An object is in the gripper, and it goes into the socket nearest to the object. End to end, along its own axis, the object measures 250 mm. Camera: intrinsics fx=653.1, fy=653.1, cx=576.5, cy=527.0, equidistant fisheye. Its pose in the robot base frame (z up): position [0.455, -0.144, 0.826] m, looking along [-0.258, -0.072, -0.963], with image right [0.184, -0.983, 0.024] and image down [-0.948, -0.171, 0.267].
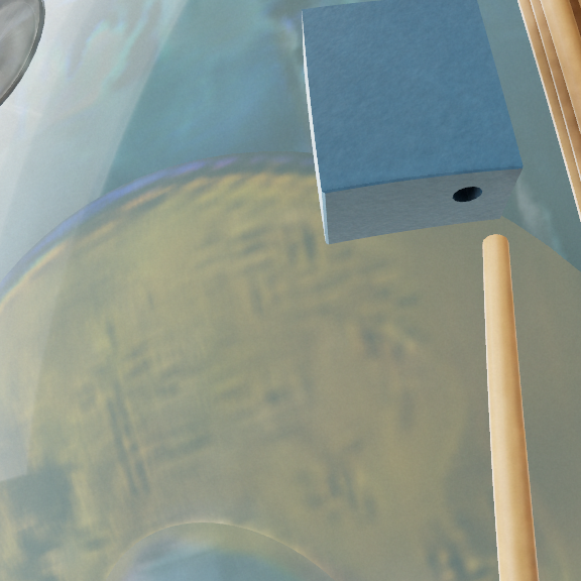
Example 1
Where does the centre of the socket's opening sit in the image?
(467, 194)

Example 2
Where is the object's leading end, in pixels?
(495, 240)

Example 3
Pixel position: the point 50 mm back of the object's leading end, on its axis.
(510, 469)

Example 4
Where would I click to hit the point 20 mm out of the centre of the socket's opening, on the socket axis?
(486, 275)

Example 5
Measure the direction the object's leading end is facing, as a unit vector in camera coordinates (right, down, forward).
[-0.10, -0.96, 0.26]

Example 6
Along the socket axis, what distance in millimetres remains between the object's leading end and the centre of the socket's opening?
14.7 mm

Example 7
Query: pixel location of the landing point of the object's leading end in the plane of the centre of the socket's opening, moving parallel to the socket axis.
(480, 180)

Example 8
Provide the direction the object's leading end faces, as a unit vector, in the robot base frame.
[0.82, 0.25, -0.51]

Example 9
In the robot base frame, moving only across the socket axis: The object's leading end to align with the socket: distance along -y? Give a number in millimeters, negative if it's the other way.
-3.0

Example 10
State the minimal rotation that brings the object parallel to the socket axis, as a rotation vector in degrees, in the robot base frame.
[9, -15, 7]

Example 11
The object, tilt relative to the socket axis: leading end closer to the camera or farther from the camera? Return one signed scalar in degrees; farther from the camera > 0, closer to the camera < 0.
17.0

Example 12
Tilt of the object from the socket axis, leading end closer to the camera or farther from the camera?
farther

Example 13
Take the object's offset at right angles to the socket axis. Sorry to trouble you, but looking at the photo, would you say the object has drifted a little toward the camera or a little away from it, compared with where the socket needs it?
toward

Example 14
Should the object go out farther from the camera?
Yes

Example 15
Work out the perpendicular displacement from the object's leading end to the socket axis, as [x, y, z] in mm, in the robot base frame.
[-2.6, 3.0, -4.5]
